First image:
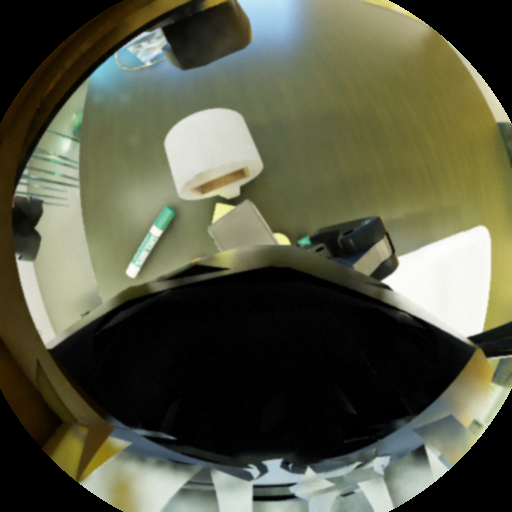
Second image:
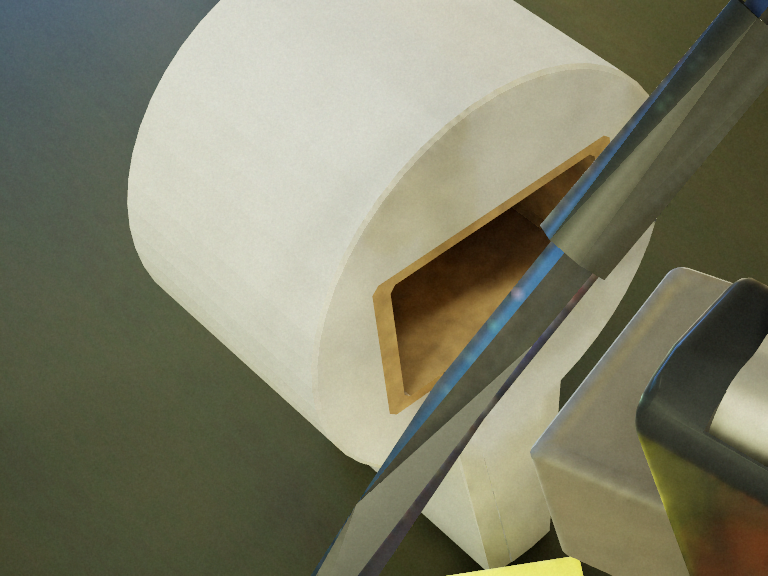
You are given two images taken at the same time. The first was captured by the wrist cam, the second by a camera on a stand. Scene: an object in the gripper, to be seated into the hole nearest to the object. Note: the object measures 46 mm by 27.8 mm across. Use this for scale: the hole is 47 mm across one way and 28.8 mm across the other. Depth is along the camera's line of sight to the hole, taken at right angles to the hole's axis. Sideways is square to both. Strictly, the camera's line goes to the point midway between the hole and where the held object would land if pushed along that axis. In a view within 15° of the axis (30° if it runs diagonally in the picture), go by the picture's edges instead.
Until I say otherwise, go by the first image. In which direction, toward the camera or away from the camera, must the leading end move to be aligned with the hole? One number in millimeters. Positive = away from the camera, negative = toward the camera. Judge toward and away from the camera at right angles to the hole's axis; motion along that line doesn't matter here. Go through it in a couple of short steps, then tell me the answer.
The first image: leading end at (231, 215), hole at (221, 182)
The second image: leading end at (615, 406), hole at (499, 275)
Let g be the gap along the axis, d the offset away from the first image's camera, and s the offset to the right in the first image
s ≈ -2.2 mm
In the first image it looks 32.6 mm out along the axis: 0.95 g + 0.31 d = 32.6
In the second image it looks 5.4 mm across the axis (down is positive): 0.61 d - 0.79 s = 5.4
Solving: g = 32.4 mm, d = 6.0 mm
Answer: -6.0

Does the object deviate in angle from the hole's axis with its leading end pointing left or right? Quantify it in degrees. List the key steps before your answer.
Leading end at (231, 215)
30 mm back along its center line: (247, 241)
If it were straight, that would be at (241, 245)
The difference has a component of 6.5 px right
At about 1.08 px/mm, that's 6.5 / 1.08 = 6.0 mm
Its rear end leans asin(6.0 / 30) = 12° that way, so its leading end points left
Answer: 12° left

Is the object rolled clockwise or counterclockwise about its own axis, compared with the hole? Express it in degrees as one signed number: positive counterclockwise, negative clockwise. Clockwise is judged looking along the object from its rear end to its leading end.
6

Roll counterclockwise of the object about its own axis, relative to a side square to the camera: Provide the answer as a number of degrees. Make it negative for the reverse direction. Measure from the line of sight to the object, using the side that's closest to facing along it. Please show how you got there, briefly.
Across its leading end, its midline runs from (212, 228) to (250, 201)
Square to the camera, that would run from (210, 228) to (251, 202)
So it's rolled about 10° counterclockwise
Answer: 10

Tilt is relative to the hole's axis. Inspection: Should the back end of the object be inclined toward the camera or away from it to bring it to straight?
The back end should be inclined 10° away from the camera.
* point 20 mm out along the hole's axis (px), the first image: (228, 201)
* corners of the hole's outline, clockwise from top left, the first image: (193, 188), (243, 168), (246, 177), (203, 194)
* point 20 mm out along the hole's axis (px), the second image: (577, 335)
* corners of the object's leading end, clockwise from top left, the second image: (673, 259), (697, 366), (557, 552), (523, 450)
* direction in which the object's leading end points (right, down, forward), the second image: [-0.77, -0.29, 0.57]
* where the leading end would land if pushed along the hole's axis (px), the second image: (489, 306)
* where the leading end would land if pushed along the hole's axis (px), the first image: (220, 184)

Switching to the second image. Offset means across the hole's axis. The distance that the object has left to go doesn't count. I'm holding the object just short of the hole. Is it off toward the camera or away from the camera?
It's off away from the camera.
